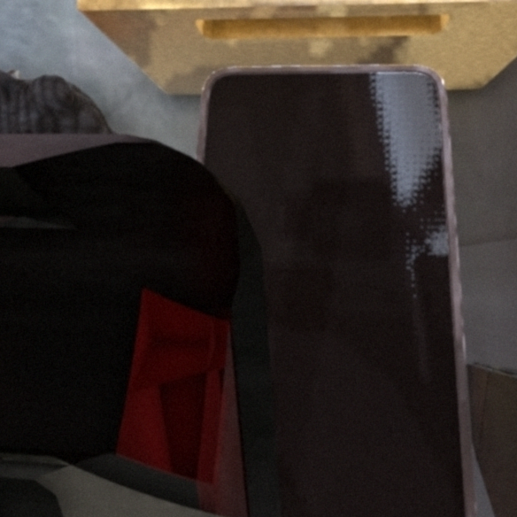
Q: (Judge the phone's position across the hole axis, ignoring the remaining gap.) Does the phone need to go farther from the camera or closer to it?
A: Closer to the camera, by 2 mm.

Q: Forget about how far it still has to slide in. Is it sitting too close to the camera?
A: No

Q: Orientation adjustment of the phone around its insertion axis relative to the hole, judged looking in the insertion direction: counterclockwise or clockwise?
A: clockwise

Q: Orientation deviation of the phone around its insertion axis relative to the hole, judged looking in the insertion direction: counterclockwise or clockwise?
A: counterclockwise

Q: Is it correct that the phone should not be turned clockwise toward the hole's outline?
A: No

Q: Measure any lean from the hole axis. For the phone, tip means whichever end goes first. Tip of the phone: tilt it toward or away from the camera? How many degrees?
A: Toward, 4°

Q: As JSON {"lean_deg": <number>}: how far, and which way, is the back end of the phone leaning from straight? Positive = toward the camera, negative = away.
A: {"lean_deg": 4}
